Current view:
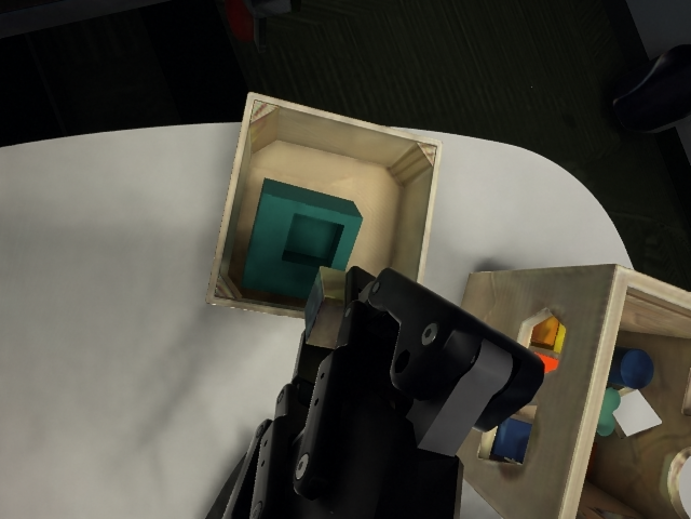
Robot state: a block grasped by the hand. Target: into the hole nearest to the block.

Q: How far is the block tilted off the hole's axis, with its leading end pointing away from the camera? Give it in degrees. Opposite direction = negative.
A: -2

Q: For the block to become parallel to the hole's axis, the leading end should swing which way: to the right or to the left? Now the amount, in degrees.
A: 2 deg left

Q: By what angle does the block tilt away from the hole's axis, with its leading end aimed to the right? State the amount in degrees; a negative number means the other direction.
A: 2

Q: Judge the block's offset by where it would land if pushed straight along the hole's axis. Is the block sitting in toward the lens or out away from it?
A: out

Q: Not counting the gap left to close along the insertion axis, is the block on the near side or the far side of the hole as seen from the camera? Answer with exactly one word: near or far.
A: far

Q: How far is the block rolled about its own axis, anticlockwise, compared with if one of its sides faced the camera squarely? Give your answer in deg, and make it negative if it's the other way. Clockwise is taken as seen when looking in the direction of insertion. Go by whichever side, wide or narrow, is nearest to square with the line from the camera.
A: -29

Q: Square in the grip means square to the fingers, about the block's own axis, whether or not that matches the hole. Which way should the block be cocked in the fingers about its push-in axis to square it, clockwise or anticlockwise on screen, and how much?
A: clockwise, 13°

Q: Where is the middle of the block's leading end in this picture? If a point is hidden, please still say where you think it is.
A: (337, 294)

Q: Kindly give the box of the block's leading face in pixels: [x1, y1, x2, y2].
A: [303, 264, 372, 321]

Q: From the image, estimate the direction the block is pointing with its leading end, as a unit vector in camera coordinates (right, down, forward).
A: [-0.13, -0.48, 0.87]

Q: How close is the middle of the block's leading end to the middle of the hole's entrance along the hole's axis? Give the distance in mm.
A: 45.5 mm

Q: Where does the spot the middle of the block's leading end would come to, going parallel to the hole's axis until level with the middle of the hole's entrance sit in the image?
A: (327, 257)

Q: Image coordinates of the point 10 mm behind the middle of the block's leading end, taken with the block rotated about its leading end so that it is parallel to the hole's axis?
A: (340, 304)
